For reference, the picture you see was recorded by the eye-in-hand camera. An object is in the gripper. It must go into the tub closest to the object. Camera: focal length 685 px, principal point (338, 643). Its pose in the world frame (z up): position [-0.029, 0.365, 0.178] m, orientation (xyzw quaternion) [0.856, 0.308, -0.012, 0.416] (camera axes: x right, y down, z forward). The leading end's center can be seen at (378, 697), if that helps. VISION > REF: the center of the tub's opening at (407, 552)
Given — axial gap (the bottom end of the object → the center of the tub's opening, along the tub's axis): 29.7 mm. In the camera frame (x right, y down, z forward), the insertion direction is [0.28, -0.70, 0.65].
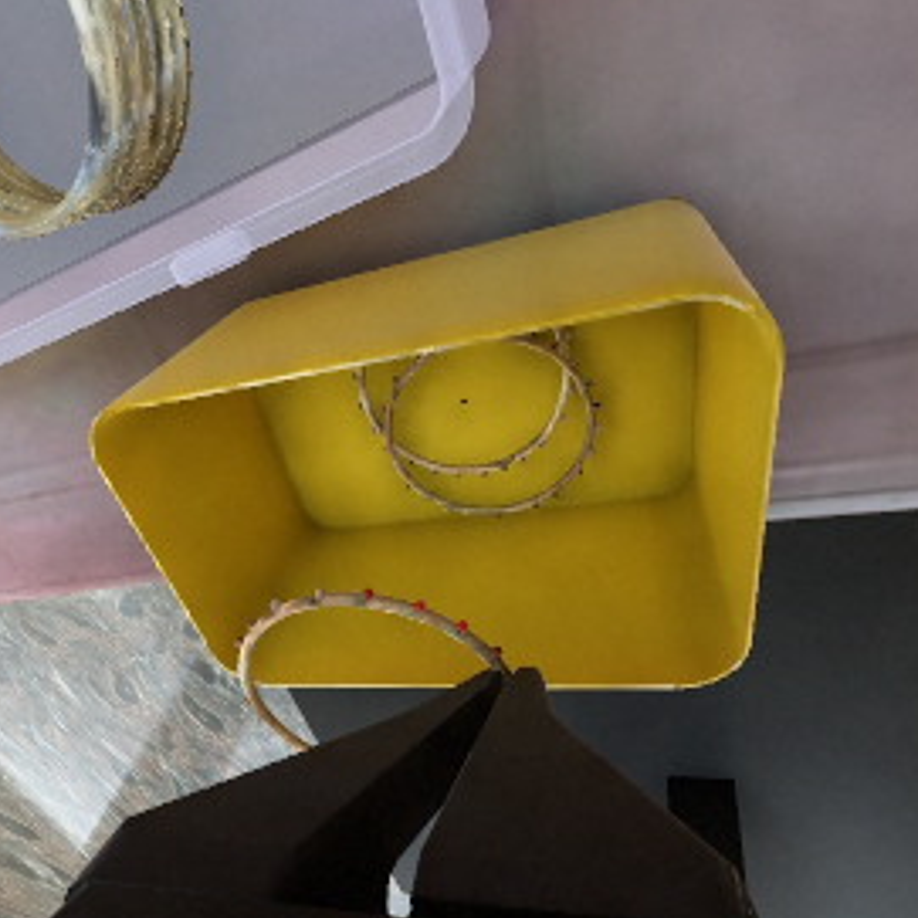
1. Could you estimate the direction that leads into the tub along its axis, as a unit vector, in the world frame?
[0.00, 0.00, -1.00]

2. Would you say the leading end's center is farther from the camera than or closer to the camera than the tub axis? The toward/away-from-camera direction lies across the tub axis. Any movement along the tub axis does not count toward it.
Farther

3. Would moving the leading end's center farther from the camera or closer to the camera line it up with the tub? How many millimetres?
11.5 mm closer

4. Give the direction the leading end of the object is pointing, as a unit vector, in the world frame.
[-0.01, 0.01, -1.00]

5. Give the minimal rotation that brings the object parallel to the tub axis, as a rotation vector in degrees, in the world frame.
[0, -1, 0]

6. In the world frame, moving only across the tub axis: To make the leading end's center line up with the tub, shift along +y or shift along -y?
+y

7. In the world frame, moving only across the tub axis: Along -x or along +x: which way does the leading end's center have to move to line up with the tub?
-x
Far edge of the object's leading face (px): (352, 771)
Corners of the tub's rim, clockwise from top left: (76, 419), (782, 278), (737, 684), (231, 681)
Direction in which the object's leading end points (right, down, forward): [0.27, -0.71, 0.64]
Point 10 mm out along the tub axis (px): (397, 583)
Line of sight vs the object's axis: 53°
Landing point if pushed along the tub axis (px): (410, 595)
